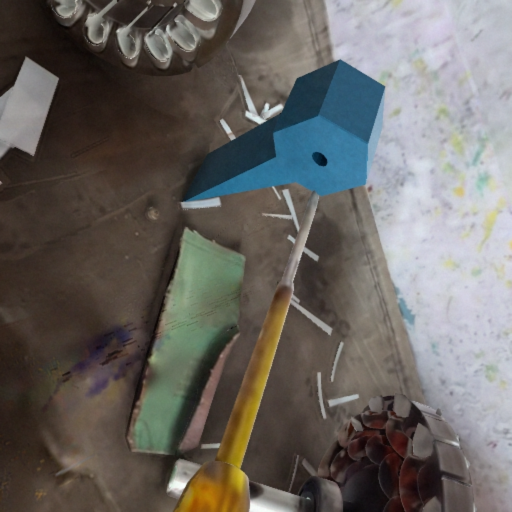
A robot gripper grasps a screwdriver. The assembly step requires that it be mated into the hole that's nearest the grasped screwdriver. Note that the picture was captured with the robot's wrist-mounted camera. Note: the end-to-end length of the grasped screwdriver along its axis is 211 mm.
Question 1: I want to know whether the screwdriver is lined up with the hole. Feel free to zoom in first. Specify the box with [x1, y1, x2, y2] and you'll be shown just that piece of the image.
[260, 150, 380, 270]
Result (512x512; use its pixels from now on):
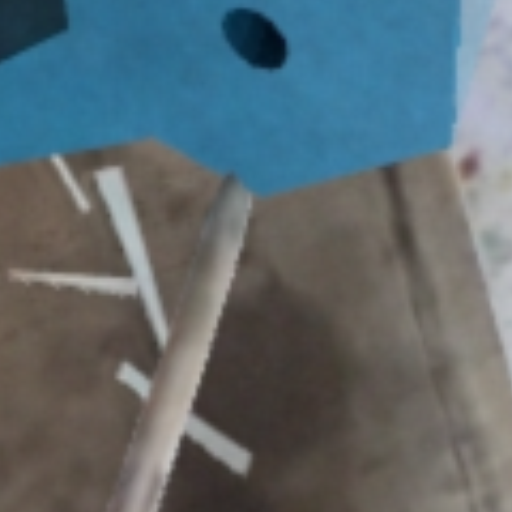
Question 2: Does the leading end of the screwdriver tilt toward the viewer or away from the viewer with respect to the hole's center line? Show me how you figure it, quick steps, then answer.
Leading end at (239, 184)
30 mm back along its center line: (165, 411)
If it were straight, that would be at (147, 446)
The difference has a component of 35.1 px toward the viewer
At about 7.24 px/mm, that's 35.1 / 7.24 = 4.8 mm
Its rear end leans asin(4.8 / 30) = 9° that way, so its leading end points away from the viewer
So: Away
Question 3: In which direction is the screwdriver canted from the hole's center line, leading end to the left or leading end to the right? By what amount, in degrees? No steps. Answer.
Left, 1°
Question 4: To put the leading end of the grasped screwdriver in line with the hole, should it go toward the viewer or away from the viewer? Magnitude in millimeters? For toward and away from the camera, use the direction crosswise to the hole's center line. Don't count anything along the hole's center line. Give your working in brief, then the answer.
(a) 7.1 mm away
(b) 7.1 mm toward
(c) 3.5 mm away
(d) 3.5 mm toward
Leading end at (239, 184), hole at (255, 39)
Gap along the axis ≈ 14.0 mm
Pushed straight in, it lands at (278, 76)
Its miss has a component of 27.8 px away from the viewer
Scale that way ≈ 7.9 px/mm
Offset = 27.8 / 7.9 = 3.5 mm
So: d
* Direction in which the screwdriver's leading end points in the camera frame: [0.27, -0.68, 0.68]
